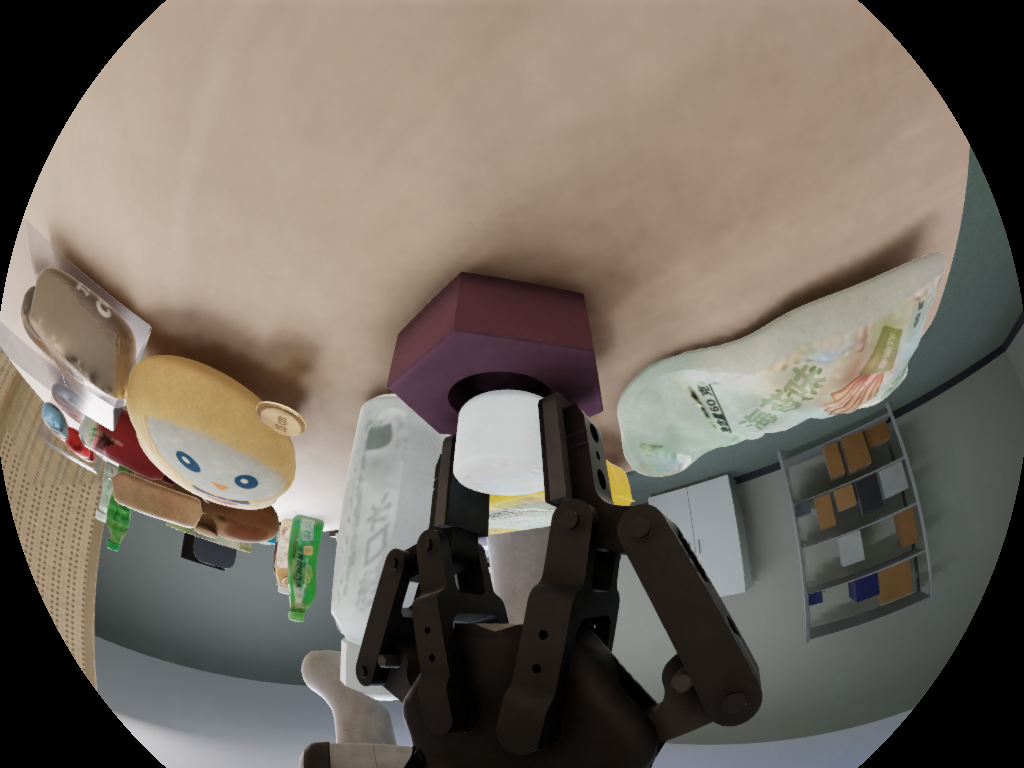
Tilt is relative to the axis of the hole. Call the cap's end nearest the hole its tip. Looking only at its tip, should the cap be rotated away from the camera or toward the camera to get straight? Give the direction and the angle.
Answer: Toward the camera, 5°
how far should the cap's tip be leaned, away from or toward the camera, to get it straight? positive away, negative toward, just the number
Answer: -5°
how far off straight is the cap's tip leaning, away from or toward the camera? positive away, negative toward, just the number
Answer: +5°
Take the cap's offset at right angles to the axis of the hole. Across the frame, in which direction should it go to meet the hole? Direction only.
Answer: left
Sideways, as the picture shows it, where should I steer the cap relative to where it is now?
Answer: Further left
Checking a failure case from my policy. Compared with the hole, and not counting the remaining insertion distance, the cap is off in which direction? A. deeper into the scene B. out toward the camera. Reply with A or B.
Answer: A
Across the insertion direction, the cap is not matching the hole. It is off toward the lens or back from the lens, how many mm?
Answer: Back from the lens, 6.1 mm.
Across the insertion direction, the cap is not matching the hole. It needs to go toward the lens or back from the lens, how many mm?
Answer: Toward the lens, 6.1 mm.
